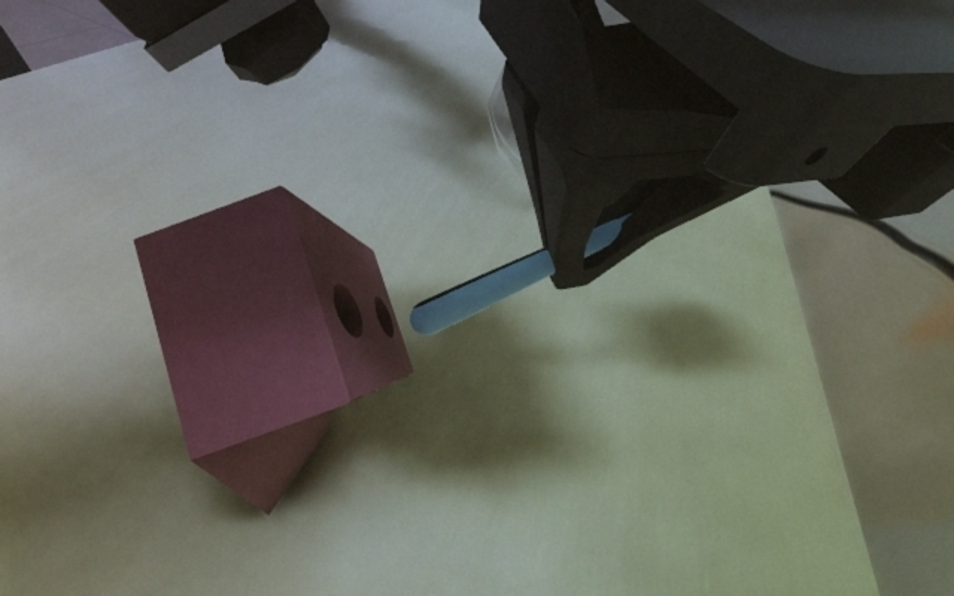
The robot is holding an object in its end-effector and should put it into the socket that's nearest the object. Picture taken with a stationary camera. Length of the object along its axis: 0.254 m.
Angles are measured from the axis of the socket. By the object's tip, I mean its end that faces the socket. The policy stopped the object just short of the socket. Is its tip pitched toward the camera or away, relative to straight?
Its tip is pitched away from the camera.
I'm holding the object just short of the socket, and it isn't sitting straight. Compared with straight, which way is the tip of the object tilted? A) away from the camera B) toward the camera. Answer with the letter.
A
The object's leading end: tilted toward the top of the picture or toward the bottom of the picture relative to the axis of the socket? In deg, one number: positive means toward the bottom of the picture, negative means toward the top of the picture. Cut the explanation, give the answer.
4
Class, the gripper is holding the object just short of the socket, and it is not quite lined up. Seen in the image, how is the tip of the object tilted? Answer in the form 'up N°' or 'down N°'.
down 4°
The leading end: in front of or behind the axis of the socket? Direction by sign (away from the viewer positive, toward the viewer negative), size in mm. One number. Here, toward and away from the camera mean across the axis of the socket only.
5.1
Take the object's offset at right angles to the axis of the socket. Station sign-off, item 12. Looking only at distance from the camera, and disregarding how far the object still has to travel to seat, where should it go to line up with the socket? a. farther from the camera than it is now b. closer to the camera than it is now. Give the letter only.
b
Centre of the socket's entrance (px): [384, 316]
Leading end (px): [412, 325]
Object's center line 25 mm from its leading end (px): [471, 298]
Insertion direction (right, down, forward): [-0.94, 0.34, 0.01]
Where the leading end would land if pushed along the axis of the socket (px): [393, 332]
